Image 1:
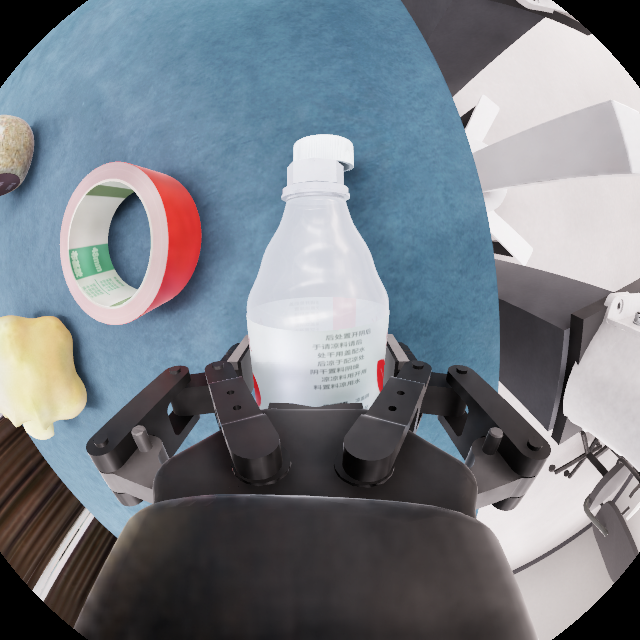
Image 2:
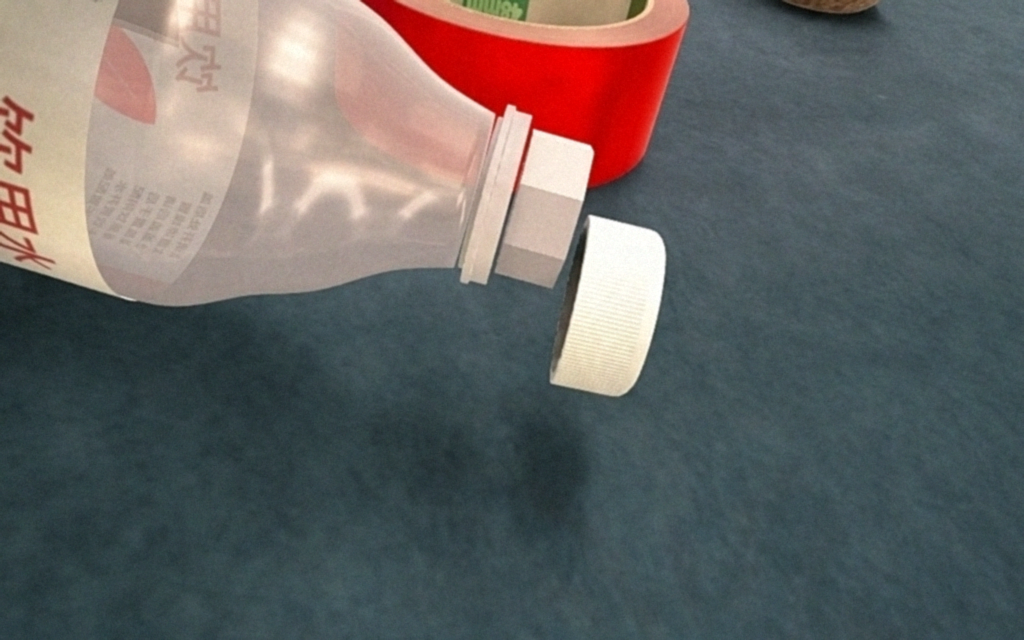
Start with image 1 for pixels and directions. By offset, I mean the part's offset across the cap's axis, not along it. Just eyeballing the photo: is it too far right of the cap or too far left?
It's too far left.

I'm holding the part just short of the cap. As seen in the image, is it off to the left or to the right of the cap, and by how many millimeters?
To the left, 4 mm

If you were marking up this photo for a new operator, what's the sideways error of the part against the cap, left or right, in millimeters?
Left, 4 mm

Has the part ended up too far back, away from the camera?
No

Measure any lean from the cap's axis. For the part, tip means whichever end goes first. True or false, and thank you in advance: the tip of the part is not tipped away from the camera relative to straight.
False

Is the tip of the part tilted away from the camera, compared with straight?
Yes
